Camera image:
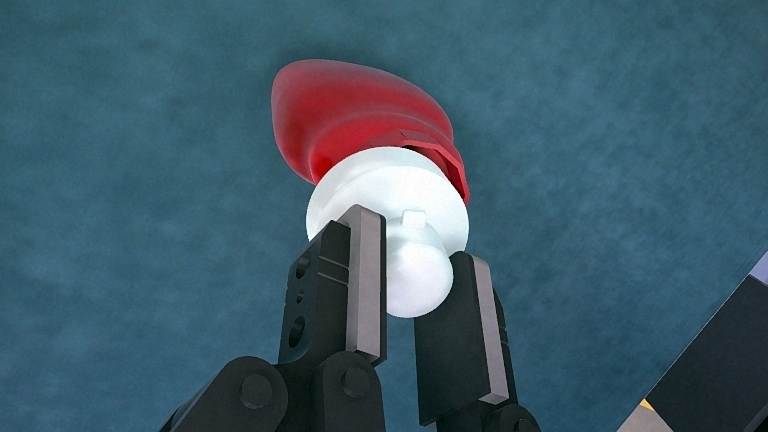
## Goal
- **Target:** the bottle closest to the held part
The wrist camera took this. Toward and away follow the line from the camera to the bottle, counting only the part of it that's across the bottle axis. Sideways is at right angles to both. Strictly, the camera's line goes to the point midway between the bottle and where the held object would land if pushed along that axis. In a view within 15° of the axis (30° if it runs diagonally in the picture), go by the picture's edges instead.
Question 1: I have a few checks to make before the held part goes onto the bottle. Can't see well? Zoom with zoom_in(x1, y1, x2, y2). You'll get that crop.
zoom_in(260, 80, 580, 400)
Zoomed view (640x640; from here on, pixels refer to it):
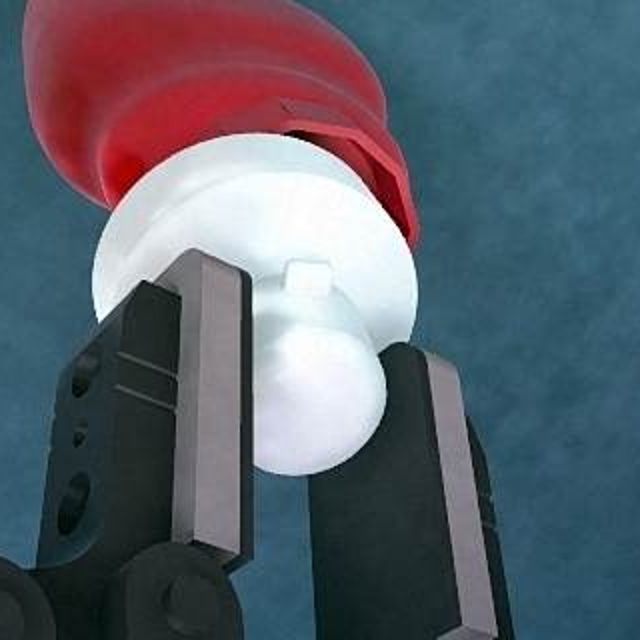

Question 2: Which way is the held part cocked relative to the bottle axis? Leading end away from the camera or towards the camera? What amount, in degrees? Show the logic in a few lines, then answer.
If it were straight, the held part would be seen about 24° from end-on
It's seen about 31° from end-on
Its back end leans 31 - 24 = 7° away from the camera, so its leading end points towards the camera
So: 7 degrees towards
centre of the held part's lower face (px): [241, 271]
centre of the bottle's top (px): [297, 243]
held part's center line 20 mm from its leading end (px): [277, 345]
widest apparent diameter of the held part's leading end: 299 px
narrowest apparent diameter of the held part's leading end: 256 px
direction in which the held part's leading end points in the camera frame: [-0.23, -0.46, 0.86]
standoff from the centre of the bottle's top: 4.1 mm
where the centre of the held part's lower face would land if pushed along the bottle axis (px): [236, 261]
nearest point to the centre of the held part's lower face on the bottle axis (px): [304, 253]
